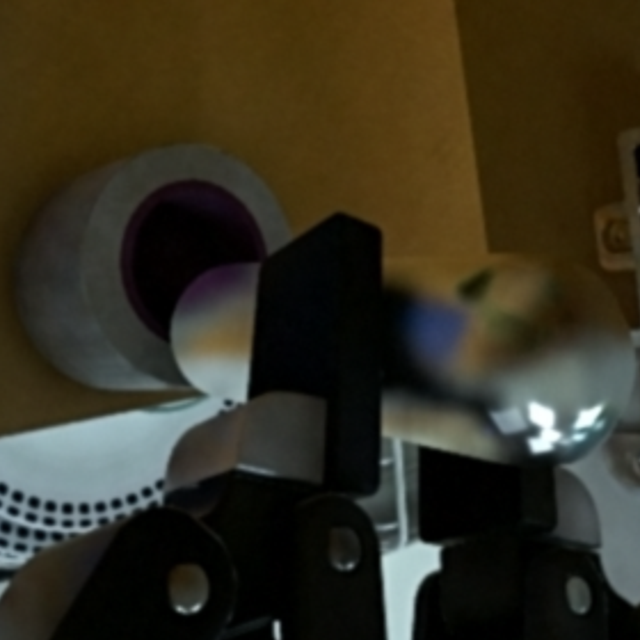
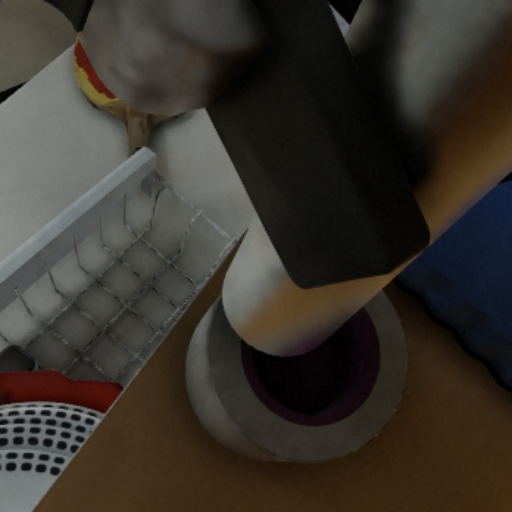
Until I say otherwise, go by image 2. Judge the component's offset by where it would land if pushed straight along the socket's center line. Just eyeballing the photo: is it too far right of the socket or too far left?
It's too far left.
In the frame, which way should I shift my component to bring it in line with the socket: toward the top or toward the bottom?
bottom
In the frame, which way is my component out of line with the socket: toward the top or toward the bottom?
top
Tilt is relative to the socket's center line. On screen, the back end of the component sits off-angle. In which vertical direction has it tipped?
Up
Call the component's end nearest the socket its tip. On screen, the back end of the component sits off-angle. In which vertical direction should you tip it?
Down
